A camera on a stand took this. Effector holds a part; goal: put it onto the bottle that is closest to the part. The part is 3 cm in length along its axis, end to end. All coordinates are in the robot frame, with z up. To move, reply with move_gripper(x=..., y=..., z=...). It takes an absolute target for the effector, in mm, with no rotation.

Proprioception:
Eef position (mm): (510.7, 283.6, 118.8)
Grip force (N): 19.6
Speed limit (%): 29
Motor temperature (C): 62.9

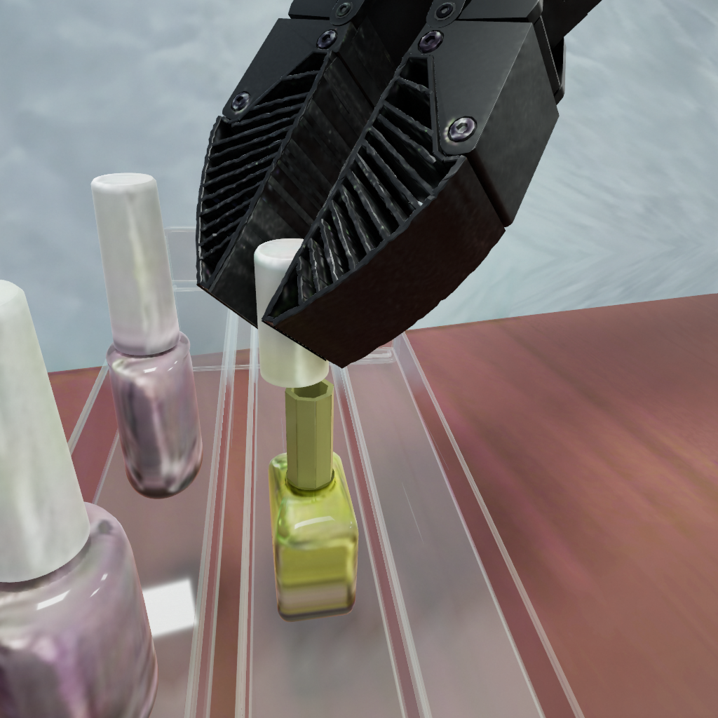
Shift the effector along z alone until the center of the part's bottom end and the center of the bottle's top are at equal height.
move_gripper(x=510.7, y=283.6, z=112.5)
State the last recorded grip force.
19.6 N
